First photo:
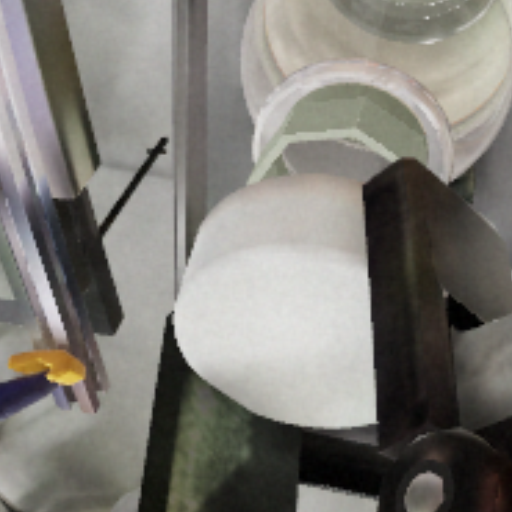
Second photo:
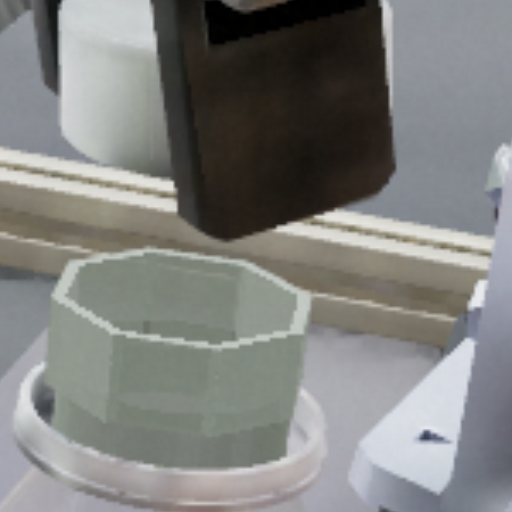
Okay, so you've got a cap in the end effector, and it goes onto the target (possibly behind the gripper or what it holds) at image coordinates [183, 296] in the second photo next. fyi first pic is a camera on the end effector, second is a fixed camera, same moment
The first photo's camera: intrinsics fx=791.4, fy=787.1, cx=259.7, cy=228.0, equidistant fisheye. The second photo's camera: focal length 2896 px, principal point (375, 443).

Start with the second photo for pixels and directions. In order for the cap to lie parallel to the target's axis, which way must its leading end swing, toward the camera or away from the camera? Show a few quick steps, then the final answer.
If it were straight, the cap would be seen about 72° from end-on
It's seen about 70° from end-on
Its back end leans 72 - 70 = 2° toward the camera, so its leading end points away from the camera
Answer: Toward
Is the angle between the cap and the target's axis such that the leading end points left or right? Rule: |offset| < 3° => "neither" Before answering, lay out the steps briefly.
Leading end at (226, 126)
10 mm back along its center line: (228, 35)
If it were straight, that would be at (237, 34)
The difference has a component of 8.6 px left
At about 9.7 px/mm, that's 8.6 / 9.7 = 0.9 mm
Its back end leans asin(0.9 / 10) = 5° that way, so its leading end points right
Answer: Right
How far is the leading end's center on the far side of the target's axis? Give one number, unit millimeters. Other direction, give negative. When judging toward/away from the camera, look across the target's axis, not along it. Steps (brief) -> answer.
The second photo: leading end at (226, 126), target at (183, 296)
The first photo: leading end at (320, 274), target at (337, 206)
Let g be the gap along the axis, d the offset away from the second photo's camera, and s the offset to the right in the second photo
s ≈ 2.6 mm
In the second photo it looks 18.1 mm out along the axis: 0.93 g + 0.37 d = 18.1
In the first photo it looks 0.5 mm across the axis (right is positive): -0.87 d - 0.49 s = 0.5
Solving: g = 20.3 mm, d = -2.0 mm
Answer: -2.0
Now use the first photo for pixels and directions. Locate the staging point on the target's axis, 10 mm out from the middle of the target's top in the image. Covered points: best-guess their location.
(325, 245)
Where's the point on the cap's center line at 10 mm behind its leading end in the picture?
(310, 329)
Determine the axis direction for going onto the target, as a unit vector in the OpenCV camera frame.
[0.24, -0.59, 0.77]
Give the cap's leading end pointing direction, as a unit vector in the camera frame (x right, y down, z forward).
[0.18, -0.65, 0.74]
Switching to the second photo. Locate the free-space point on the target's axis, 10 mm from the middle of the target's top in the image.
(192, 209)
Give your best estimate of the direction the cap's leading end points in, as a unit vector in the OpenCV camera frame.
[-0.04, 0.90, 0.44]
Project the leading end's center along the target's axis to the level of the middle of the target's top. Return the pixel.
(206, 305)
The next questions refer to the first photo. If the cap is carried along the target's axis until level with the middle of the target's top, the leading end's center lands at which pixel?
(344, 191)
